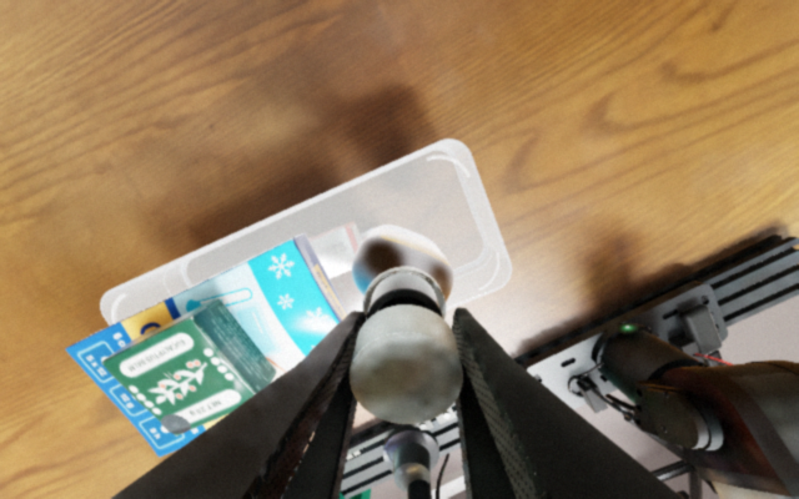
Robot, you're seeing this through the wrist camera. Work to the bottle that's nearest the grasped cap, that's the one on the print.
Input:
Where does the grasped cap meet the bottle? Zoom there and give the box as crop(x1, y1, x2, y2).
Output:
crop(310, 250, 520, 460)
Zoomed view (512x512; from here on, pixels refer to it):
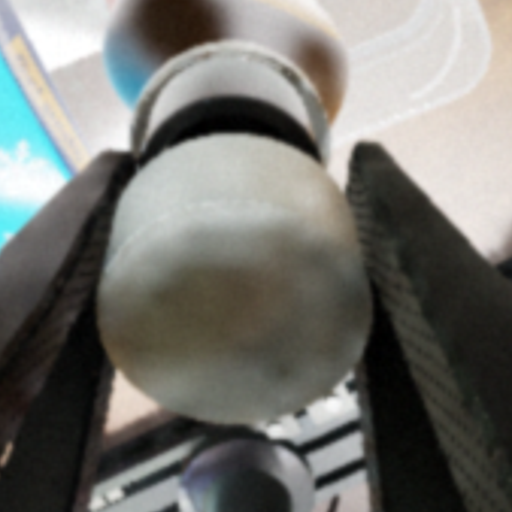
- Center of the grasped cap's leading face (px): (233, 241)
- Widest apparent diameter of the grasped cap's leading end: 242 px
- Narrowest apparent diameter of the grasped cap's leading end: 204 px
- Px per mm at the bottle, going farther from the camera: 7.1
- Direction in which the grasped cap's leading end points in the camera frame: [0.02, -0.31, 0.95]
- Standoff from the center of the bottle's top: 0.0041 m
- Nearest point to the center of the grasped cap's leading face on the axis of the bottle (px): (231, 200)
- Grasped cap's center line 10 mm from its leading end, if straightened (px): (235, 289)
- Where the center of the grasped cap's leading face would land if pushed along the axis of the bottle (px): (233, 224)
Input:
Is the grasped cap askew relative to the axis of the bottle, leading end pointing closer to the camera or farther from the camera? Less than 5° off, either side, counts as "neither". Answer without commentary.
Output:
Closer
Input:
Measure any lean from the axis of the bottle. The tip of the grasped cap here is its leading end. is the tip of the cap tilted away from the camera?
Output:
no
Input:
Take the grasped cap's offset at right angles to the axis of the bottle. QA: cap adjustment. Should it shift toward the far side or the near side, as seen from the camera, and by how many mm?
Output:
Near side, 5.5 mm
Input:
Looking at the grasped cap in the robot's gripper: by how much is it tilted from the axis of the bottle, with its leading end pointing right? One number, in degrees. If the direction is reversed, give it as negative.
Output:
1
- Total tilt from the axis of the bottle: 7°
